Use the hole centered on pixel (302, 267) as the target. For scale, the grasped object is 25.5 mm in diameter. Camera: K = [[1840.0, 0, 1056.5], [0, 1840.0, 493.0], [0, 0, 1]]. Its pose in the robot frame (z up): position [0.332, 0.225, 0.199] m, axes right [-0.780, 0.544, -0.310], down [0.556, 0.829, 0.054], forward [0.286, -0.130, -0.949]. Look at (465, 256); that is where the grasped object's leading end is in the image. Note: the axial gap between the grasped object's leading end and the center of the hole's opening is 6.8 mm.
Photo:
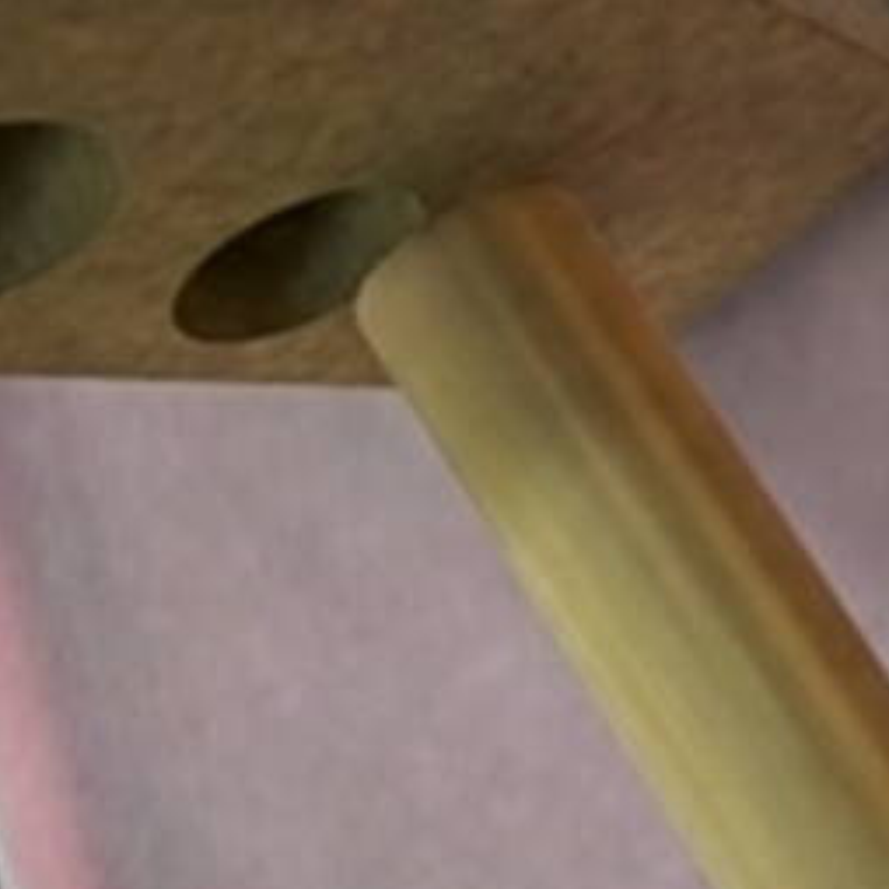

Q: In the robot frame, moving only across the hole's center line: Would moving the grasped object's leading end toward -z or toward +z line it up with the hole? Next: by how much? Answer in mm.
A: +z, 8 mm
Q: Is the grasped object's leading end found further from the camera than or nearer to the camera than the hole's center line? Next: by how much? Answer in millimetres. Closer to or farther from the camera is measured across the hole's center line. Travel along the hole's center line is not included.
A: further, 1 mm
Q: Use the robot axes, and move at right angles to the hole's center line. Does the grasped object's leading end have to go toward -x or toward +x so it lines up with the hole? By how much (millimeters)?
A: +x, 12 mm
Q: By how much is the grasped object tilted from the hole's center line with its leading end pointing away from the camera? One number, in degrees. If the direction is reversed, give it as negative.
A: -0.4
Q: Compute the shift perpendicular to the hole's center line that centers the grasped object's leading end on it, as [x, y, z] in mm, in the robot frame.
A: [11.8, 0.1, 8.3]
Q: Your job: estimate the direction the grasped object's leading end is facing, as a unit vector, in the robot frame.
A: [0.02, -1.00, 0.01]
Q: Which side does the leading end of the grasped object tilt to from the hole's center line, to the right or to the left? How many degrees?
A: left, 0.6°
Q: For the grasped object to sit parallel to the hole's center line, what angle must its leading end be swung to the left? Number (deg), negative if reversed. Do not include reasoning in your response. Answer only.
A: -0.6
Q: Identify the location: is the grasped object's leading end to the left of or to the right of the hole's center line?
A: right
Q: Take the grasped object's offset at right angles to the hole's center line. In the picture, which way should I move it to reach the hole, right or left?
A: left
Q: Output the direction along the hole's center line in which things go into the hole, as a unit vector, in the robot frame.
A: [0.01, -1.00, 0.00]
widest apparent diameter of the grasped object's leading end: 252 px
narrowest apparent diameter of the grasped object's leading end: 99 px
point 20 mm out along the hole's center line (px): (401, 428)
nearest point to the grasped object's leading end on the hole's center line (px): (335, 321)
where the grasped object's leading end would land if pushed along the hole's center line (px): (432, 204)
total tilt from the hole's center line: 0.7°
